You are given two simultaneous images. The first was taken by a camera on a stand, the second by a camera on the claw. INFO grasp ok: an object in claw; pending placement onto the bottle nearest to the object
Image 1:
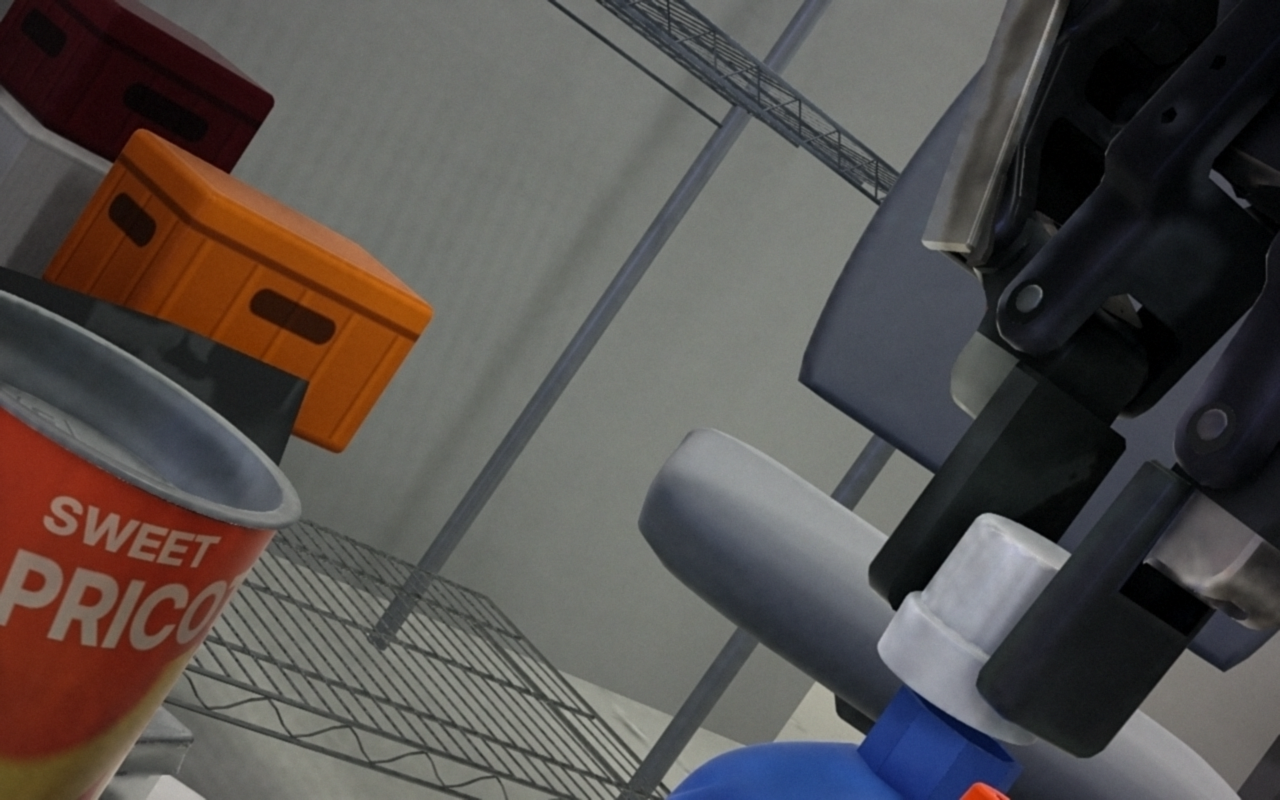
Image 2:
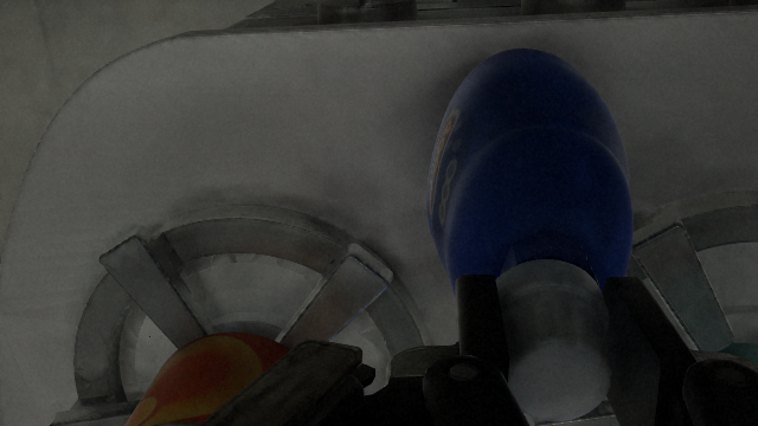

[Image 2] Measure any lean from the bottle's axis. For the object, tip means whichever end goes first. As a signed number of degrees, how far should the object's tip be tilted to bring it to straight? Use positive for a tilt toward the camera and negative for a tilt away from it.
-8°
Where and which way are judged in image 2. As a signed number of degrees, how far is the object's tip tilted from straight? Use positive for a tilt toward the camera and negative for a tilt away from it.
+8°
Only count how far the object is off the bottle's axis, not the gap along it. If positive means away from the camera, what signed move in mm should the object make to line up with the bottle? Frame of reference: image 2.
-2.1 mm
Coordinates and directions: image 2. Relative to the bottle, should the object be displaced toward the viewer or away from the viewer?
Toward the viewer
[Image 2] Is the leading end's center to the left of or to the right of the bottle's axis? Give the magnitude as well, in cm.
0.27 cm left
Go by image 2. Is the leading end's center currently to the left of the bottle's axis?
yes
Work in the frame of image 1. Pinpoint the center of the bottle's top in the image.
(963, 725)
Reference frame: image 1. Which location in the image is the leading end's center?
(954, 694)
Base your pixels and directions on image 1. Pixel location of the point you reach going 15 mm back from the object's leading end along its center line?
(1011, 601)
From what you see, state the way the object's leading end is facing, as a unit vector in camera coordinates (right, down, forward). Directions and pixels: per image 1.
[-0.48, 0.86, 0.19]
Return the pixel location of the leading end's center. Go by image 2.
(542, 310)
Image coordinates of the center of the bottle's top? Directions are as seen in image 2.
(551, 292)
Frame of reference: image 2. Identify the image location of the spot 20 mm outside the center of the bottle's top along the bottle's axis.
(564, 337)
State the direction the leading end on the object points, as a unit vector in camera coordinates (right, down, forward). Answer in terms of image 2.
[0.04, -0.45, 0.89]
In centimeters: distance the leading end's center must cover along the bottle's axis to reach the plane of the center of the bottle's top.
0.29 cm
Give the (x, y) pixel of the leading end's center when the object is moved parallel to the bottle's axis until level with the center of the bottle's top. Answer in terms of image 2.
(540, 304)
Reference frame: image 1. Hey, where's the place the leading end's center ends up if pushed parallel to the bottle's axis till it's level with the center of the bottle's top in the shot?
(942, 711)
